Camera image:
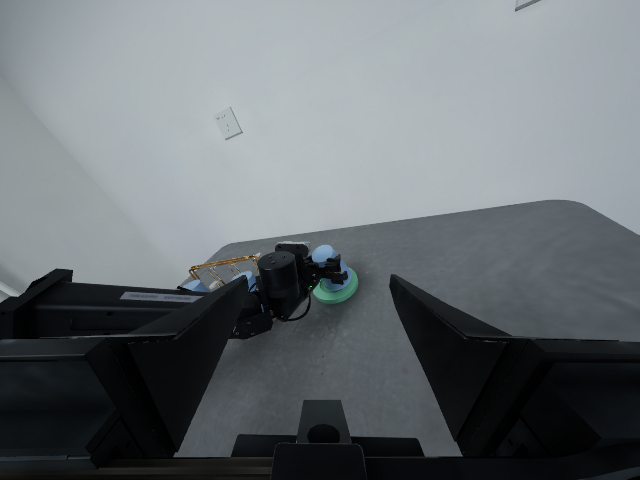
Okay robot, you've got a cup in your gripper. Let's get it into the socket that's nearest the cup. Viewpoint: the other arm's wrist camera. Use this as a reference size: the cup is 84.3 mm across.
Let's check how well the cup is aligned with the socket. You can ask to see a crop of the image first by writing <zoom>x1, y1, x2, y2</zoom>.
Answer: <zoom>290, 220, 390, 320</zoom>
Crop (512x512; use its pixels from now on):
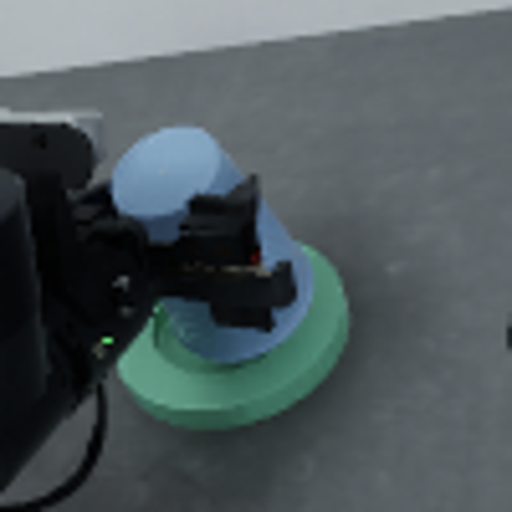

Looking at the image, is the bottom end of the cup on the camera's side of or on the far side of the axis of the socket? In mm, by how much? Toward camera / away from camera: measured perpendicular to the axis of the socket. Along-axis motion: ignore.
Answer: Hard to tell from this view: probably between 15.0 mm to the camera's side and 3.0 mm to the far side. A closer look or another angle would help.

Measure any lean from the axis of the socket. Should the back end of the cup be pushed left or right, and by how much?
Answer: Right, 7°

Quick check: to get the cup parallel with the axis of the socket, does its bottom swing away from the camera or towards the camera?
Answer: Towards

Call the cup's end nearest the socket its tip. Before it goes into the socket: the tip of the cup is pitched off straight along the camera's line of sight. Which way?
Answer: Away from the lens

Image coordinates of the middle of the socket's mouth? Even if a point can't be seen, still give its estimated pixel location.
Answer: (224, 314)

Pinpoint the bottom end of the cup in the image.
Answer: (240, 294)

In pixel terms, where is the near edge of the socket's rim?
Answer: (244, 366)

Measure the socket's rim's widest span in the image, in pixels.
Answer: 155 px

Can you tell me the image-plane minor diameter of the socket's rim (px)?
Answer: 105 px

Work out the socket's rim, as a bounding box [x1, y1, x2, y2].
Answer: [151, 261, 300, 373]

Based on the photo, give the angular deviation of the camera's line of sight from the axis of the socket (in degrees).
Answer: 49°

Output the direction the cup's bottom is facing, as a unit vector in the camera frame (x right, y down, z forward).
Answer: [0.39, 0.68, 0.62]

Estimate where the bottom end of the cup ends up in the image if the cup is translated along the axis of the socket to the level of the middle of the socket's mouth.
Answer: (248, 315)
